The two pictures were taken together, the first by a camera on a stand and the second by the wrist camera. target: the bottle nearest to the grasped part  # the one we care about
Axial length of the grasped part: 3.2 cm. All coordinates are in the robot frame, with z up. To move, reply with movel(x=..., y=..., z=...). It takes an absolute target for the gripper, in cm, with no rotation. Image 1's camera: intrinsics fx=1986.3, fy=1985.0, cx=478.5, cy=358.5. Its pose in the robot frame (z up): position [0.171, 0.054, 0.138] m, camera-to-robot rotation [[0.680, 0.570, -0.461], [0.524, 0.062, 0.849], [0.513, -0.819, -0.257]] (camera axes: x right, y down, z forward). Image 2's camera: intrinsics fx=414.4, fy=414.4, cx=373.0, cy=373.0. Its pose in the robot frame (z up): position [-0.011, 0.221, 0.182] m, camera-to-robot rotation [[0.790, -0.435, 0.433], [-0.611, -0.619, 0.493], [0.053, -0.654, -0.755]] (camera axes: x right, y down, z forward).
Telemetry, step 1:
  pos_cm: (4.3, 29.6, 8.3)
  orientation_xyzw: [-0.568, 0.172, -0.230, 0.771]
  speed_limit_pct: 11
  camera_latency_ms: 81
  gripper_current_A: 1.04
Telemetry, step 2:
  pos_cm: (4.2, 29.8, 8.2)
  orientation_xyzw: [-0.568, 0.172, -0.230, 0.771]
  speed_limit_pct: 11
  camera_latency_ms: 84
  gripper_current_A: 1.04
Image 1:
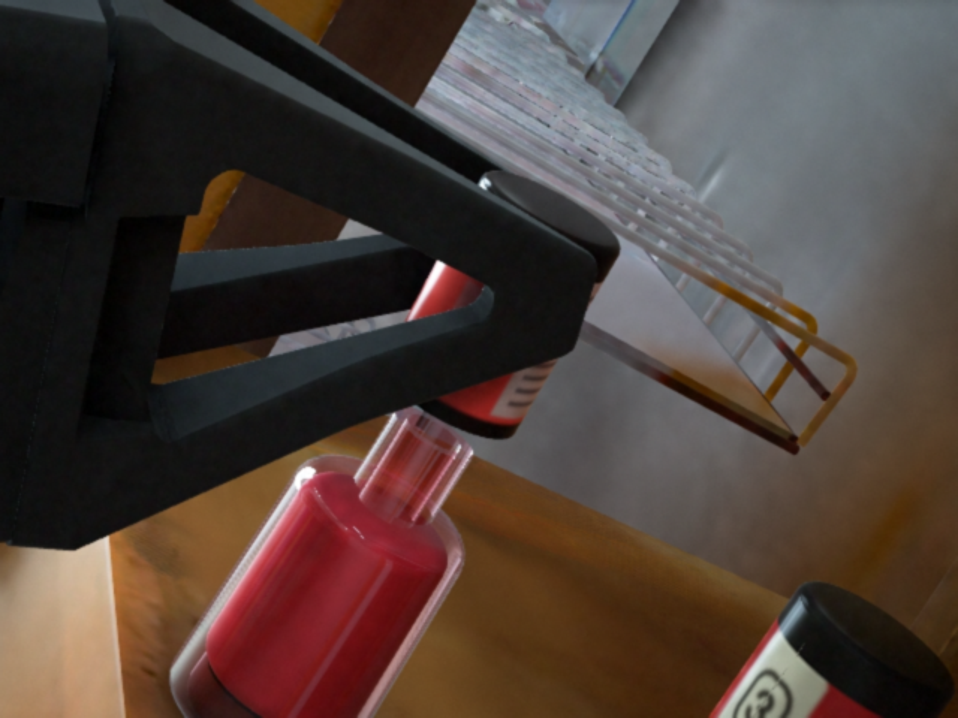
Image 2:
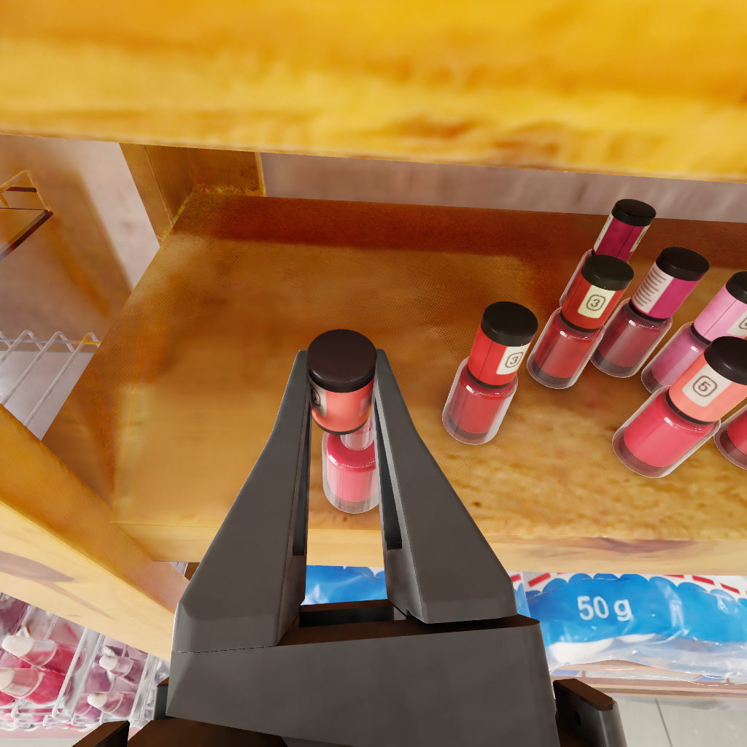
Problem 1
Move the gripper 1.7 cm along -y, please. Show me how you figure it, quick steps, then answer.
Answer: Now at (4.2, 29.8, 8.2)
Move by (0.0, -1.7, 0.0)
x: 4.2 + 0.0 = 4.2
y: 29.8 - 1.7 = 28.1
z: 8.2 + 0.0 = 8.2
So: movel(x=4.2, y=28.1, z=8.2)
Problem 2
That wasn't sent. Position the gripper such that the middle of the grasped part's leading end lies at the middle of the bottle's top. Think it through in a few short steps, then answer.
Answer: Now at (4.2, 29.8, 8.2)
Move by (0.4, -0.5, -0.4)
x: 4.2 + 0.4 = 4.6
y: 29.8 - 0.5 = 29.3
z: 8.2 - 0.4 = 7.8
So: movel(x=4.6, y=29.3, z=7.8)
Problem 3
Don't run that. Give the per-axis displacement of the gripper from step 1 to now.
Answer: (-0.1, 0.2, -0.1)
